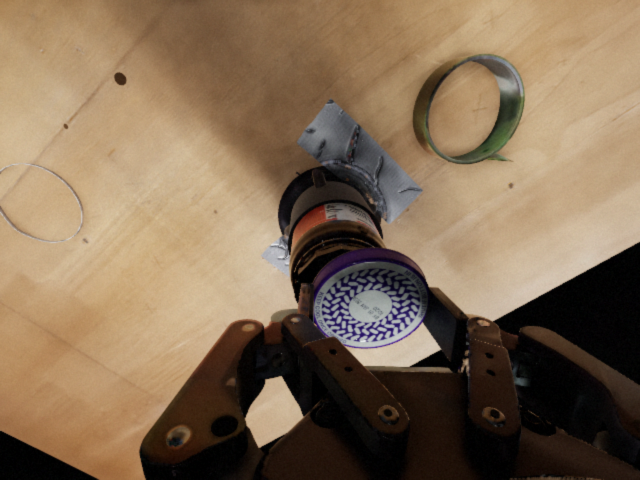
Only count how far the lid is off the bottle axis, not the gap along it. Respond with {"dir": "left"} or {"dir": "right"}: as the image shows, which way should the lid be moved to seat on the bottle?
{"dir": "left"}

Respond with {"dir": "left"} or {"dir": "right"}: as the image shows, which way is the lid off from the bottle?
{"dir": "right"}

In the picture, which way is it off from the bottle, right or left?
right

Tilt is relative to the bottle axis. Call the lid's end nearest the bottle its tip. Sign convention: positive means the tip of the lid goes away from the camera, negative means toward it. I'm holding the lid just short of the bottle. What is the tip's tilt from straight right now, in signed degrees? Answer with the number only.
-5

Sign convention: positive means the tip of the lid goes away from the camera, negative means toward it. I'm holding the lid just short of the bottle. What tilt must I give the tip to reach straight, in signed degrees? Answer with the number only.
5
